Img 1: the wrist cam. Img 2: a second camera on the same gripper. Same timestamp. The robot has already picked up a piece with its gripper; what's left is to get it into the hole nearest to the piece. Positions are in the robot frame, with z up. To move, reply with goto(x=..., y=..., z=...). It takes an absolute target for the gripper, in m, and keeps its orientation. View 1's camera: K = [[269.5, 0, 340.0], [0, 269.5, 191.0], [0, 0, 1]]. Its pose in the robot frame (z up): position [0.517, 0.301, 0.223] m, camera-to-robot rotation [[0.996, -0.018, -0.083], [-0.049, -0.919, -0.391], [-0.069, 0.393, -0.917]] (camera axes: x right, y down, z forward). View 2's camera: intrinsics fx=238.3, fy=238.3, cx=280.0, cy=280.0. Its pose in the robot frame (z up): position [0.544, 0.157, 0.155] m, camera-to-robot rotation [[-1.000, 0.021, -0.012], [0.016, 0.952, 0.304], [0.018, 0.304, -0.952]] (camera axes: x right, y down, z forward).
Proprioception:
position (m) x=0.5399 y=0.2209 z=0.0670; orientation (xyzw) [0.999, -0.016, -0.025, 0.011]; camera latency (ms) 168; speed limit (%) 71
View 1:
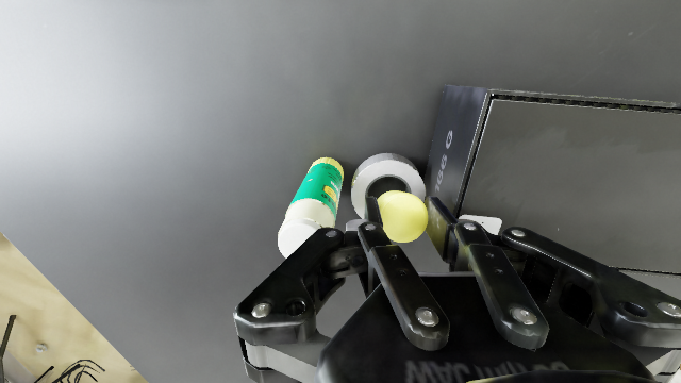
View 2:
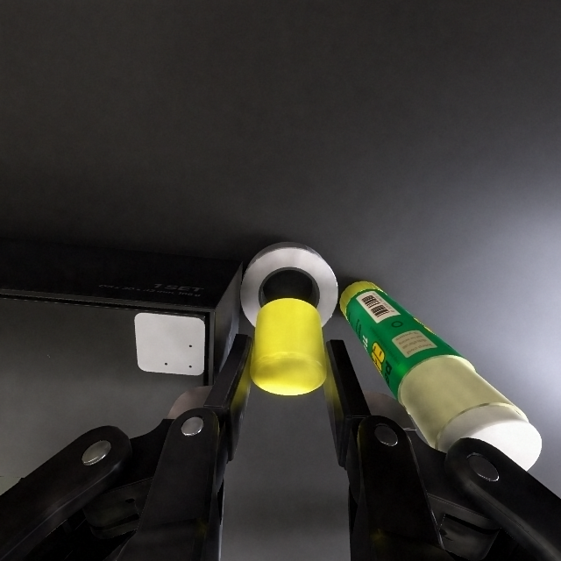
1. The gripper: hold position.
goto(x=0.5399, y=0.2209, z=0.0670)

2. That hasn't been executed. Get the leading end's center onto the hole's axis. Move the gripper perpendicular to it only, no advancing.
goto(x=0.5380, y=0.2201, z=0.0670)

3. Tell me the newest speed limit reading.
71%
